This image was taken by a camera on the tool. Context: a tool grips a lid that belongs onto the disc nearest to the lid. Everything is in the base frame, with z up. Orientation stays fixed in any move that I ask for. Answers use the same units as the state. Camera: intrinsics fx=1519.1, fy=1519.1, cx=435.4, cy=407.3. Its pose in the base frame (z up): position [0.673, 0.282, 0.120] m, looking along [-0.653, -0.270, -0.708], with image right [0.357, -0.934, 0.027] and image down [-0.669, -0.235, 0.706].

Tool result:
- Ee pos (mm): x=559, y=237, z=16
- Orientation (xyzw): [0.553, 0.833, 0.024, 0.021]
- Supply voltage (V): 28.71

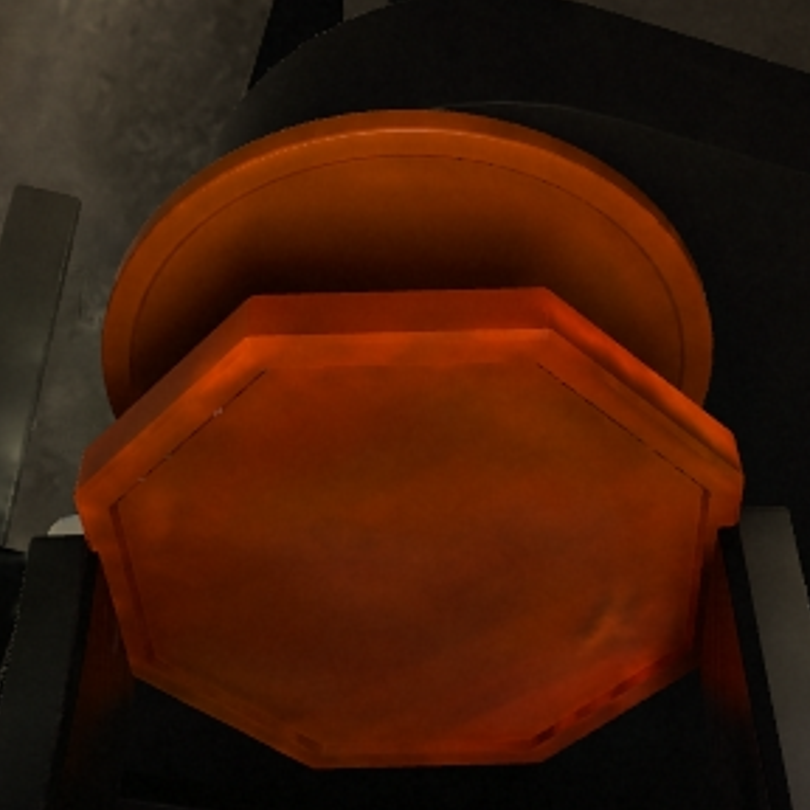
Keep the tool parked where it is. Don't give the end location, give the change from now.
x=0, y=0, z=0

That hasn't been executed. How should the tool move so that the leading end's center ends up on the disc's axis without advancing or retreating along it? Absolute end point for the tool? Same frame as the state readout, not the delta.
x=563, y=239, z=16

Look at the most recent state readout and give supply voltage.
28.71 V
